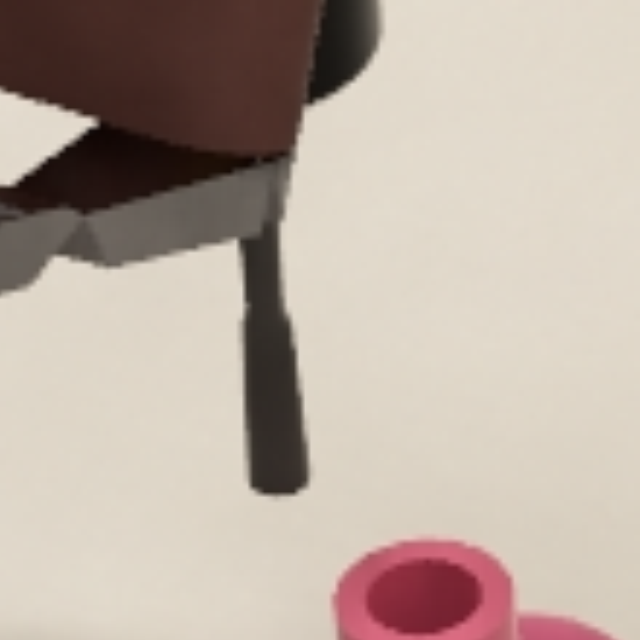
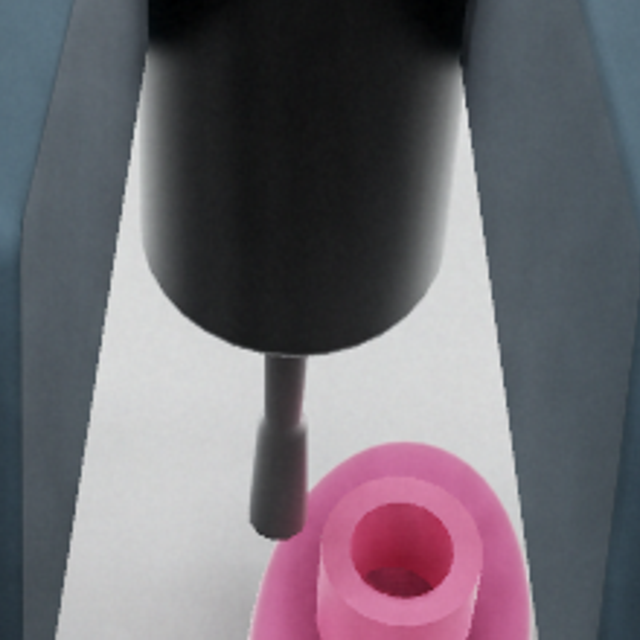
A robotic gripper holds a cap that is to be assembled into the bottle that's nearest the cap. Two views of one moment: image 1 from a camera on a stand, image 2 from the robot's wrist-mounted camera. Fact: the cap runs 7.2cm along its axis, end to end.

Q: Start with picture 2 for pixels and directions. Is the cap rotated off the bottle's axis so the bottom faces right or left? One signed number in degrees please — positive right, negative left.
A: -0.3
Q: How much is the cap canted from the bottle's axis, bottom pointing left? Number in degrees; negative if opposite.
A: +0.3
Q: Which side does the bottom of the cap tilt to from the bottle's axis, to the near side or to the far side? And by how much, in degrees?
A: 1.2° to the near side
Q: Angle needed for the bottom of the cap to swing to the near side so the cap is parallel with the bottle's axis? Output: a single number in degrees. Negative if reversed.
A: -1.2
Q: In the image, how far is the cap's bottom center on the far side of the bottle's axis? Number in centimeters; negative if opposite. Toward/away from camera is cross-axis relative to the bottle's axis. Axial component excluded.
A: -0.21
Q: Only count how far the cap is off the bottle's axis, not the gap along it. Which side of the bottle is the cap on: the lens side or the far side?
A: the lens side
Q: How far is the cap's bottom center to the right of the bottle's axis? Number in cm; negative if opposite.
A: -0.85
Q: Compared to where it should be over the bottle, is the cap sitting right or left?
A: left
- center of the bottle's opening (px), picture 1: (423, 597)
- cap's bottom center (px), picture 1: (279, 476)
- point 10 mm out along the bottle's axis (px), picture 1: (411, 471)
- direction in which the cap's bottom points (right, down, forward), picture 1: [0.08, 0.79, 0.61]
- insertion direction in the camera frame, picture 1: [0.10, 0.78, 0.62]
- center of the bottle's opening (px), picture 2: (401, 549)
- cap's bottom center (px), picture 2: (277, 513)
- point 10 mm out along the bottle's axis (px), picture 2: (410, 483)
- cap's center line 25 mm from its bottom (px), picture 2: (288, 310)
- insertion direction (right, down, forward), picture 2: [0.01, 0.62, 0.78]
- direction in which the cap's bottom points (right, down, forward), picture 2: [0.01, 0.64, 0.77]
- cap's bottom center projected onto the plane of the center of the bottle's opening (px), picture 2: (275, 563)
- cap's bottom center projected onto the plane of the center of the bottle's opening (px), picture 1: (289, 572)
